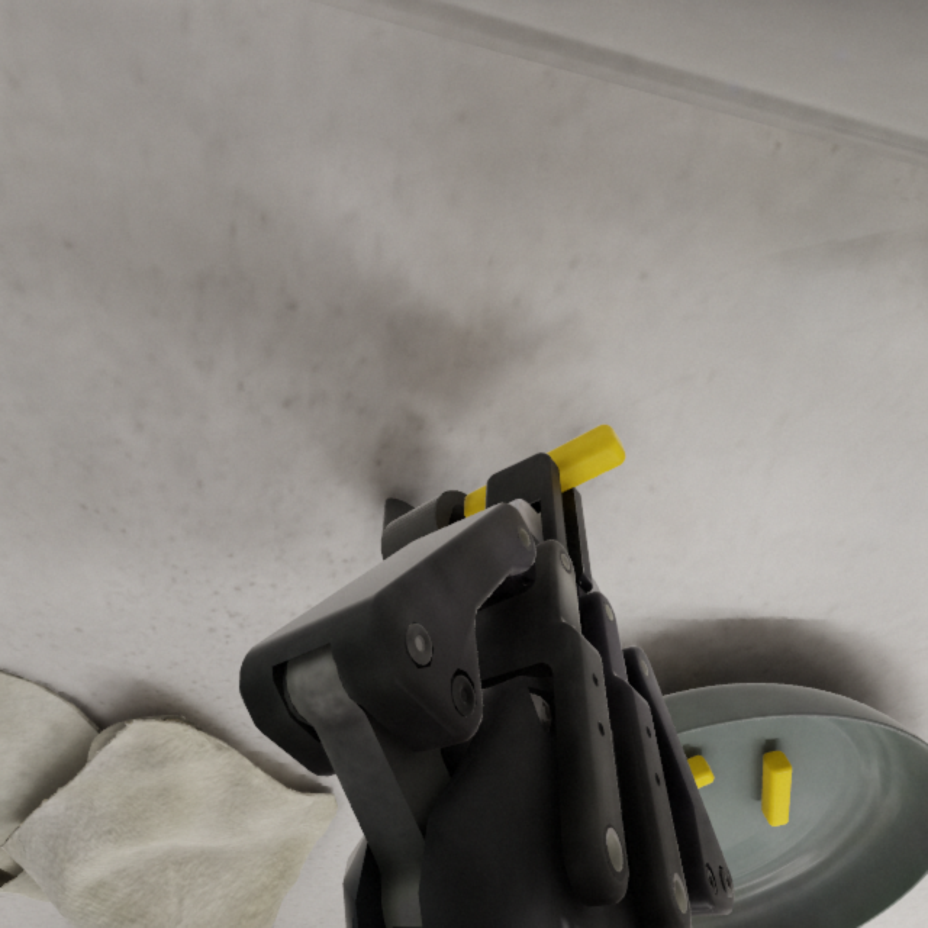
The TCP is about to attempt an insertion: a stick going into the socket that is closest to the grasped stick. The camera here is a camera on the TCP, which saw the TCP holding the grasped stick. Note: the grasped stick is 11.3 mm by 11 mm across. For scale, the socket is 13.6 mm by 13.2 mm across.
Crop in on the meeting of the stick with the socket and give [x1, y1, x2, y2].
[420, 410, 610, 600]
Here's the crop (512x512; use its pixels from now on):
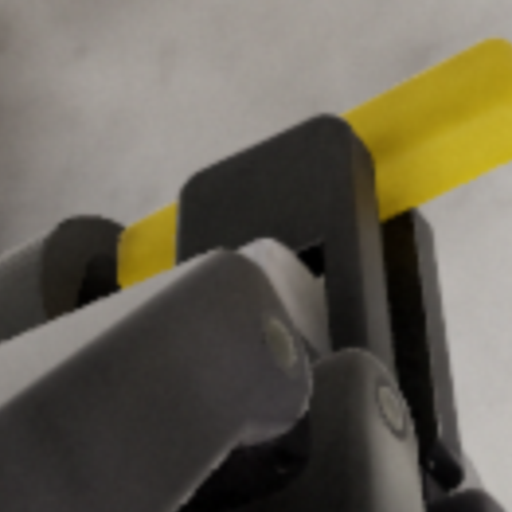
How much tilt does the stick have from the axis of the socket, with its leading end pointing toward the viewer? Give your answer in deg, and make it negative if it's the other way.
+14.1
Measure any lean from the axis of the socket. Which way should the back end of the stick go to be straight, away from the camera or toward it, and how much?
Toward the camera, 14.1 degrees.
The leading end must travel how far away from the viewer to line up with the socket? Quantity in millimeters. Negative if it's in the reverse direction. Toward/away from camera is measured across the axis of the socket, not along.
-2.5
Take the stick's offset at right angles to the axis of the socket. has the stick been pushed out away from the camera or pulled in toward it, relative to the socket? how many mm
pushed out away from the camera, 2.5 mm
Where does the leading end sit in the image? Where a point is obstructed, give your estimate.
(134, 283)
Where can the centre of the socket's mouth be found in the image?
(120, 314)
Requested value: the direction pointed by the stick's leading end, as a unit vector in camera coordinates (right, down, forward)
[-0.82, 0.45, 0.36]
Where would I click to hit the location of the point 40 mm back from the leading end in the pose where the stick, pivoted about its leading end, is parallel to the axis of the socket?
(404, 147)
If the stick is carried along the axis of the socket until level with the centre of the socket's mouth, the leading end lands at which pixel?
(122, 290)
